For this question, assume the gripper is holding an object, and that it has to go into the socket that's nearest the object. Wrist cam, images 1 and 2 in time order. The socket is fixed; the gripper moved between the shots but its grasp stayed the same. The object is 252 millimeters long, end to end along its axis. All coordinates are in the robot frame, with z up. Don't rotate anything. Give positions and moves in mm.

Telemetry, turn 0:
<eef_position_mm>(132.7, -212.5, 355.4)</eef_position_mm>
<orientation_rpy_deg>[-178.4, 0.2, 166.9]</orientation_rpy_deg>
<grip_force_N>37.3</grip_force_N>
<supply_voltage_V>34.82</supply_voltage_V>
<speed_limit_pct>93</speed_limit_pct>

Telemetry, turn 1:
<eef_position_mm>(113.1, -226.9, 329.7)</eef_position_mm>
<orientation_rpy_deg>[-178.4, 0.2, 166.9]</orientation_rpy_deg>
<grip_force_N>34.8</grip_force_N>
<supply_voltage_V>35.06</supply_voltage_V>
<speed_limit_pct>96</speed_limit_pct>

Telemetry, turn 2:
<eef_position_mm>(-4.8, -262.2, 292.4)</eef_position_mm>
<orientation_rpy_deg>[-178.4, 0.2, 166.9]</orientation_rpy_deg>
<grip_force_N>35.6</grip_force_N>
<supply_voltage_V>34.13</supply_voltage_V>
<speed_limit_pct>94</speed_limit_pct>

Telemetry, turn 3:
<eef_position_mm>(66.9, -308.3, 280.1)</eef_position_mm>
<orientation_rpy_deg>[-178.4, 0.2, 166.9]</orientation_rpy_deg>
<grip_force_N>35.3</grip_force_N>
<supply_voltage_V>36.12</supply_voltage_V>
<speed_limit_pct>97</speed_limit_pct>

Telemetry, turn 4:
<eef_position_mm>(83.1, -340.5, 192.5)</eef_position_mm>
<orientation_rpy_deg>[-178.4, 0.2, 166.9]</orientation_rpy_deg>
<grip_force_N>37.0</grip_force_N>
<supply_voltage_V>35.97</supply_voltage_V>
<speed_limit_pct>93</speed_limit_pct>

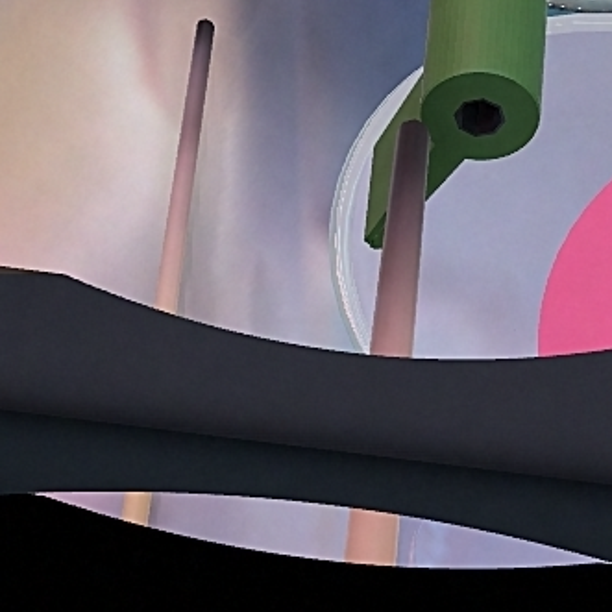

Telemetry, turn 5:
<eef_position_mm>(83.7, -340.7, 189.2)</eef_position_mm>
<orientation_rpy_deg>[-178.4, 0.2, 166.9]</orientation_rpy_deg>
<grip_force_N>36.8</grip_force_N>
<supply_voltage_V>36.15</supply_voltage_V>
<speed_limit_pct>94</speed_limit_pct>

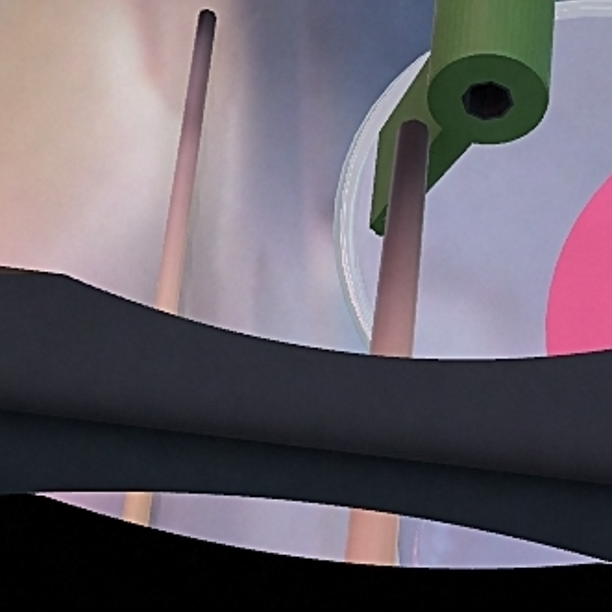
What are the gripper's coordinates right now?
(83.7, -340.7, 189.2)
